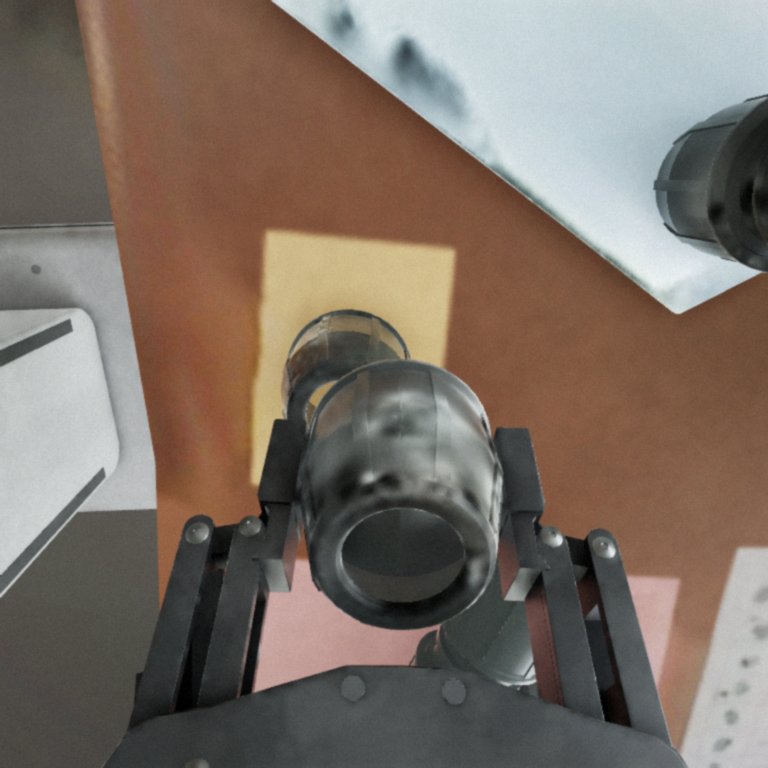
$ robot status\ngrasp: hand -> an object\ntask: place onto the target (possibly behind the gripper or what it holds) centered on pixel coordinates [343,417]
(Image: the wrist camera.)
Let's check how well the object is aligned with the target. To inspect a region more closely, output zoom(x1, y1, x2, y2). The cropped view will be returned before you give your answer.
zoom(260, 230, 610, 580)
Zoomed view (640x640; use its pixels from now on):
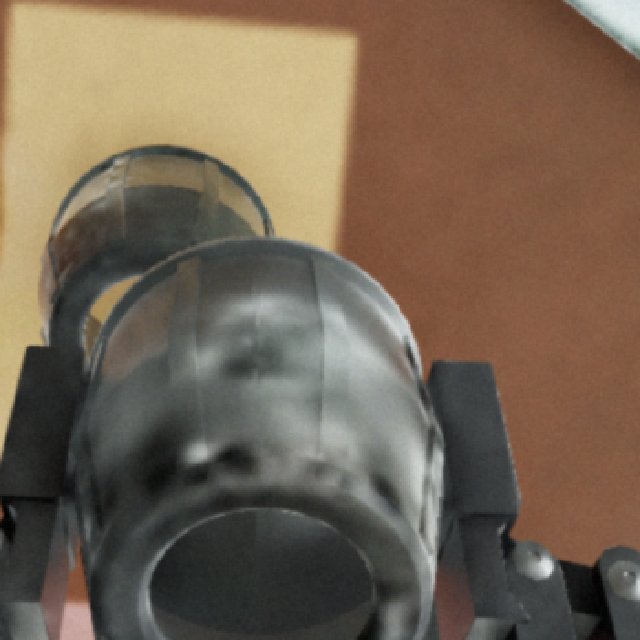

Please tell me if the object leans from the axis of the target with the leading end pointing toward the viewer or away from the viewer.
toward

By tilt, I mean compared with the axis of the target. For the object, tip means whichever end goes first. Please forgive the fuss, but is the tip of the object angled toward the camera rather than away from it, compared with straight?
Yes

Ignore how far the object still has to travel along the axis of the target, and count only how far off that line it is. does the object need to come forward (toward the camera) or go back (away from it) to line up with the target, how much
back, 3.2 mm

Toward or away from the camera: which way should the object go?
Away from the camera

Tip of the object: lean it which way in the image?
Left

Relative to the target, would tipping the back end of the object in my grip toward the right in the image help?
Yes

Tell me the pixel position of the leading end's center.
(254, 389)

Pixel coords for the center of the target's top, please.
(153, 343)

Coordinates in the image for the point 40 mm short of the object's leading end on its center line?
(260, 572)

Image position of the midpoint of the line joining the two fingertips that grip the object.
(257, 417)

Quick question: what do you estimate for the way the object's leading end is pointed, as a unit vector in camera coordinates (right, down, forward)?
[0.01, -0.38, 0.92]

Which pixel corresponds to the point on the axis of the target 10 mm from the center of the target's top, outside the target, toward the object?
(150, 369)

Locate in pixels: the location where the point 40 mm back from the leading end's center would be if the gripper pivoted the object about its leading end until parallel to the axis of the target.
(272, 556)

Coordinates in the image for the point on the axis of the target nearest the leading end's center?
(145, 408)

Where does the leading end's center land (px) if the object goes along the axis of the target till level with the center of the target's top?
(247, 326)
